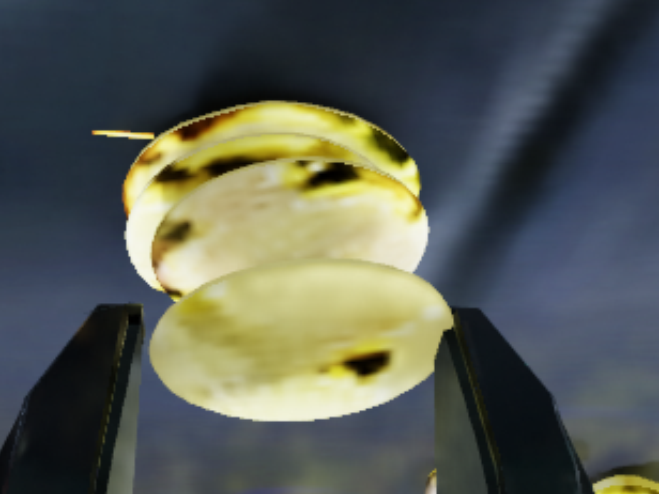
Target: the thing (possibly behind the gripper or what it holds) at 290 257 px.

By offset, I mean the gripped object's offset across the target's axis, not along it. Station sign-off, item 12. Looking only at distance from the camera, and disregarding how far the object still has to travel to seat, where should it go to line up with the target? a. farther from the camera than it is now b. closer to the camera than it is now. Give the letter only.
a

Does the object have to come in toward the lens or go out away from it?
out

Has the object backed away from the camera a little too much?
No
